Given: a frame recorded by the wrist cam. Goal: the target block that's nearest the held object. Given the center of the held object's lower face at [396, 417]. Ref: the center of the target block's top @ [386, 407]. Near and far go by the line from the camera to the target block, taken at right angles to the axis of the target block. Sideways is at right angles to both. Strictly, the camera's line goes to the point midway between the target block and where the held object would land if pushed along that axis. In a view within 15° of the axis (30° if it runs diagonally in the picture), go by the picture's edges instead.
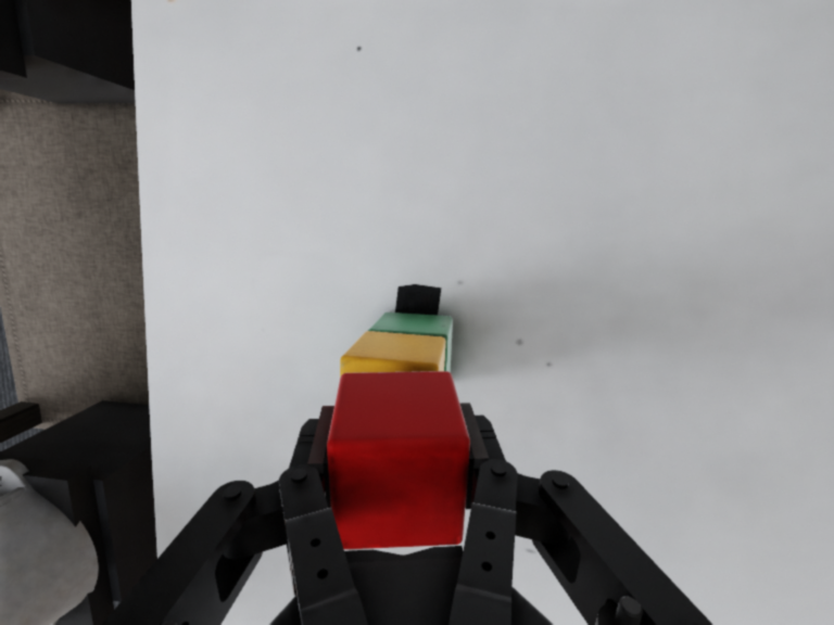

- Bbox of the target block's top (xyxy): [339, 356, 437, 456]
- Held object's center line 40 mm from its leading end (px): [398, 483]
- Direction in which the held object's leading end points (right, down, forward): [-0.06, -0.36, 0.93]
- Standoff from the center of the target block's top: 14.6 mm
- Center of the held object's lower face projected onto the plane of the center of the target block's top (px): [402, 403]
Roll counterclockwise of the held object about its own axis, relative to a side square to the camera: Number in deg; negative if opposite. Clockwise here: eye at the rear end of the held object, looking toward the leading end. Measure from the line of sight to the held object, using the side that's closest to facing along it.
-2
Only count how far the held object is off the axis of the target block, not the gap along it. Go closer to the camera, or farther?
Farther.
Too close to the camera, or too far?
Too close.
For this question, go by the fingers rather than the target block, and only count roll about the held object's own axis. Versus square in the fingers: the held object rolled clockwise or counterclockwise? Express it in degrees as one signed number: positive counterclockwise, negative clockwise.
0
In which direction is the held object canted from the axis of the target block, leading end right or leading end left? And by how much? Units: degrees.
Left, 14°
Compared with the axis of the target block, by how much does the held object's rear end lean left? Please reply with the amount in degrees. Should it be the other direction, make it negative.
-14
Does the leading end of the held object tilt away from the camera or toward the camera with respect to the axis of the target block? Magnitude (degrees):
Toward, 3°
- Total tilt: 14°
